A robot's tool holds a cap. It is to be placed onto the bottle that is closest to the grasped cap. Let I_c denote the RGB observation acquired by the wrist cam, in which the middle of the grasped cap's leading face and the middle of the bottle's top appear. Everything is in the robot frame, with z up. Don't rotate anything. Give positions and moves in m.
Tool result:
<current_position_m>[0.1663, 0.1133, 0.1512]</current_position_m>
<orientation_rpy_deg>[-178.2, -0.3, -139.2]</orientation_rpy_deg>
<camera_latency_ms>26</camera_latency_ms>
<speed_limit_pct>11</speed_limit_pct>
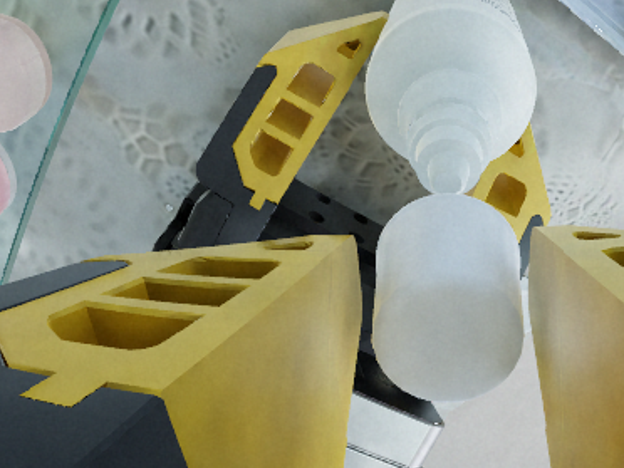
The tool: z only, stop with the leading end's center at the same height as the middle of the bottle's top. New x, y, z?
[0.1663, 0.1133, 0.1369]

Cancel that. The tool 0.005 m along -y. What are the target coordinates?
[0.1663, 0.1083, 0.1512]
